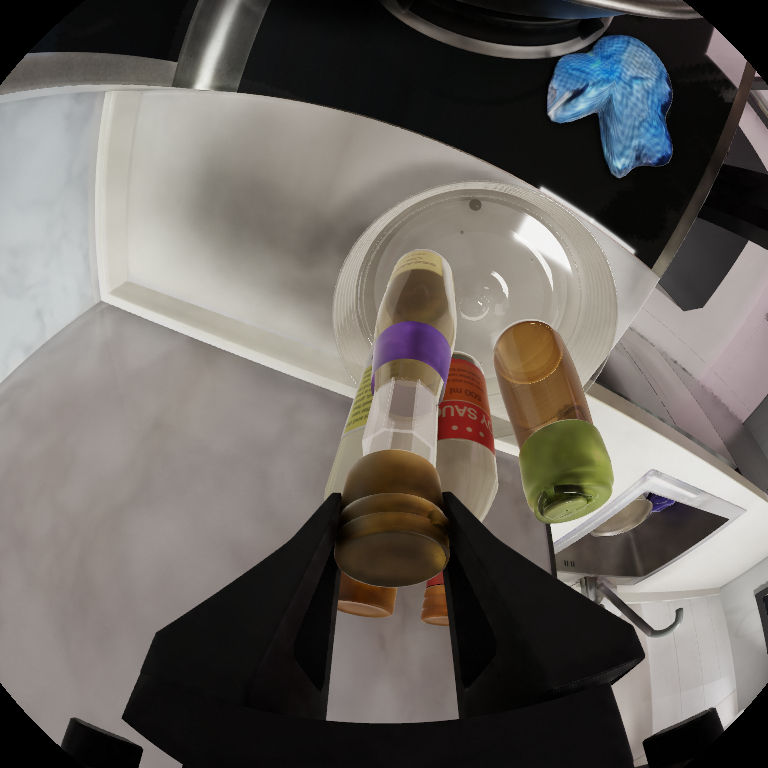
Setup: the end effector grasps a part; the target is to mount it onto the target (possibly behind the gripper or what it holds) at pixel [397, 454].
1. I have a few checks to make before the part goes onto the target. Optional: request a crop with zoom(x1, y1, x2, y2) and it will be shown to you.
zoom(280, 410, 510, 640)
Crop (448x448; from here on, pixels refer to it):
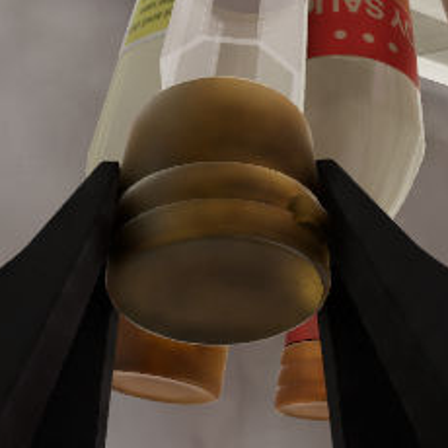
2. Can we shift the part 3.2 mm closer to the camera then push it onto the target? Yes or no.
No. Tilt the part's tail end 6 degrees left and 11 degrees farther from the camera, pivoting on its leading end. Then make that move, and guide it straight on.
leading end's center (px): (219, 145)
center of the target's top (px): (229, 86)
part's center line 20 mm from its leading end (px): (218, 230)
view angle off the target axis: 50 degrees
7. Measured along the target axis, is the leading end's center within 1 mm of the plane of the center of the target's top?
no
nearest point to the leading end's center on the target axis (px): (221, 135)
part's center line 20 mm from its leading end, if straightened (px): (203, 241)
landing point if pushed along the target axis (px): (226, 96)
